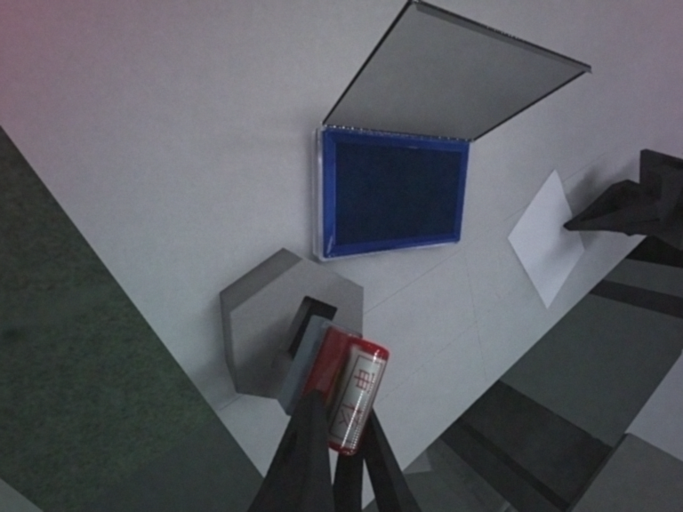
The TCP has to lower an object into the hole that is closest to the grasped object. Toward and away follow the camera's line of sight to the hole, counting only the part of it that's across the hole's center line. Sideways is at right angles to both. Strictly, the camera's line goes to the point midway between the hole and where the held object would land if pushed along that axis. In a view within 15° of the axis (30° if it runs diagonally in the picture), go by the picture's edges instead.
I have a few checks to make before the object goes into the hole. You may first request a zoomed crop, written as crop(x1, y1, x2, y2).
crop(190, 150, 470, 430)
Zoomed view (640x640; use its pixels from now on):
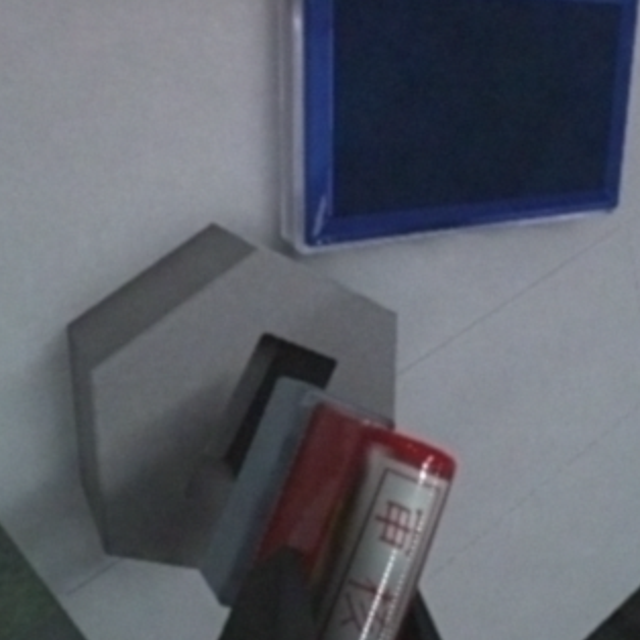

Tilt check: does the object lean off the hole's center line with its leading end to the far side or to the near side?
far side

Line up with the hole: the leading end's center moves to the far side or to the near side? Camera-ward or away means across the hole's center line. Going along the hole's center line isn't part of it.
far side

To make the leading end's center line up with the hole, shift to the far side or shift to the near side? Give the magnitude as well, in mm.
far side, 4 mm

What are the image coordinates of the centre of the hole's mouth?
[263, 425]

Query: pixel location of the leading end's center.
[286, 488]

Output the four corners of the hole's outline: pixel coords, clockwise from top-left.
[263, 330], [339, 360], [263, 514], [181, 496]

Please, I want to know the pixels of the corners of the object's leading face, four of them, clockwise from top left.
[279, 375], [364, 411], [293, 603], [197, 574]

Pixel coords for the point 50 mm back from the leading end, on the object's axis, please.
[386, 559]

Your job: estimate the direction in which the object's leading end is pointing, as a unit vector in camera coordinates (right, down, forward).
[-0.40, 0.09, 0.91]

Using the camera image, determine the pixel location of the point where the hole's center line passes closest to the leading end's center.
[314, 482]

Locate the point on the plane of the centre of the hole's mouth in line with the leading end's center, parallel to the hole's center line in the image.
[238, 429]

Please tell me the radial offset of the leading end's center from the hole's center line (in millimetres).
7 mm
